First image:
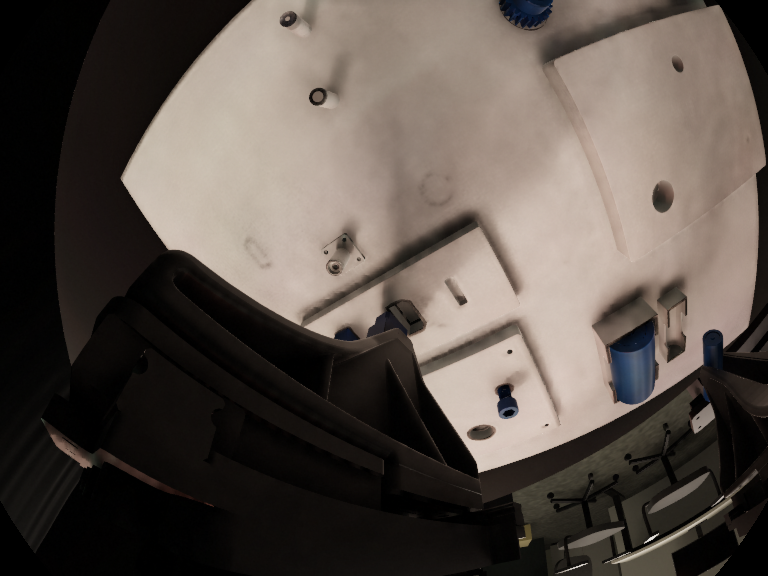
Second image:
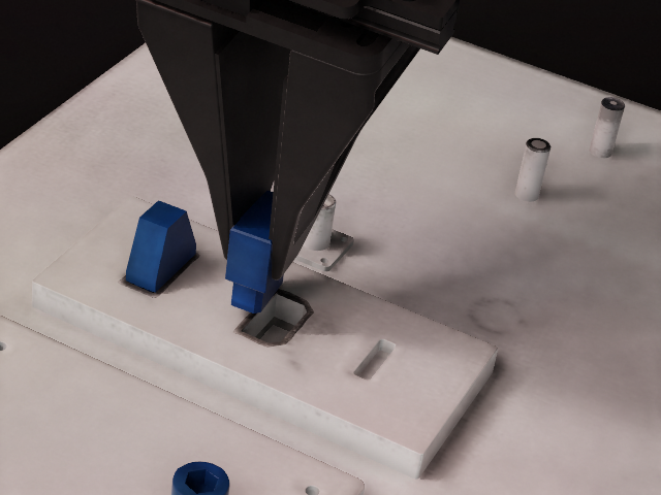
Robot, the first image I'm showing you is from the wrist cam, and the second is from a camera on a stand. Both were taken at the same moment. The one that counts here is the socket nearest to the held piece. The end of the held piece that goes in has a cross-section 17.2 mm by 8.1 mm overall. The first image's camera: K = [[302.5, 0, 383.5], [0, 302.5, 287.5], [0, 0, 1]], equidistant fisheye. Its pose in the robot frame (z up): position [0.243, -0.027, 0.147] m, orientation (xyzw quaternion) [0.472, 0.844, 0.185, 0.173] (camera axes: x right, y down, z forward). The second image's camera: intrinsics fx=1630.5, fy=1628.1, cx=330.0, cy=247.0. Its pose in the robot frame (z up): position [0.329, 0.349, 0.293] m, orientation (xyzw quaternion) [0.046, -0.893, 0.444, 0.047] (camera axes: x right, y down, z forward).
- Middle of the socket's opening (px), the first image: (407, 317)
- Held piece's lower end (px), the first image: (392, 325)
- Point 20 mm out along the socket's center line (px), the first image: (405, 341)
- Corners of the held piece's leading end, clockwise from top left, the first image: (376, 317), (388, 309), (409, 332), (397, 339)
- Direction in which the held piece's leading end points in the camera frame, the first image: [0.11, -0.48, 0.87]
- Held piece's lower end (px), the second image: (258, 292)
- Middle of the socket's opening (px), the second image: (276, 318)
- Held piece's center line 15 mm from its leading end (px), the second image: (263, 248)
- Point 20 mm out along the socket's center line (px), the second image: (284, 259)
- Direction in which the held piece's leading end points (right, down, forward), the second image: [-0.12, 0.79, 0.61]
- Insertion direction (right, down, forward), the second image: [-0.13, 0.79, 0.60]
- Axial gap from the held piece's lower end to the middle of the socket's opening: 4.0 mm
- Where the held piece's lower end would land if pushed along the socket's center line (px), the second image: (256, 303)
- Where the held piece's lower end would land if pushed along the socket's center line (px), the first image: (393, 320)
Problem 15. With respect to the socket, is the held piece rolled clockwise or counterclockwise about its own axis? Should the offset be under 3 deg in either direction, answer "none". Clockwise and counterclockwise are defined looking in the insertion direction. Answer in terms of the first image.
Counterclockwise
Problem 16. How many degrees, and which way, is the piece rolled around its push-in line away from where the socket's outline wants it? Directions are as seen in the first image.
5° counterclockwise.
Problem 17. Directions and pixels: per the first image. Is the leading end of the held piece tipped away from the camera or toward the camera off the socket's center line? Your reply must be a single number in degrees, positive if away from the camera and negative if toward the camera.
0
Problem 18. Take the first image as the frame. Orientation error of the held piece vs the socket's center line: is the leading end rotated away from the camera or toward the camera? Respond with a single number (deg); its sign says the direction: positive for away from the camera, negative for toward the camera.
0
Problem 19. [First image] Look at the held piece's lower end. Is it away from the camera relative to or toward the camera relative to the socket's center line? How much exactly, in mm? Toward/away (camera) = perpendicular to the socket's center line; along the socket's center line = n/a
3.0 mm away
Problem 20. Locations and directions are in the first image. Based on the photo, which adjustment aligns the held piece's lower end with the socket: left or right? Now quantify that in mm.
7.2 mm right
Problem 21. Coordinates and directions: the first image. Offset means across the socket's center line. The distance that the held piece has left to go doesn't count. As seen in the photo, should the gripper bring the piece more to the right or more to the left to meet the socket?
It should bring it more to the right.
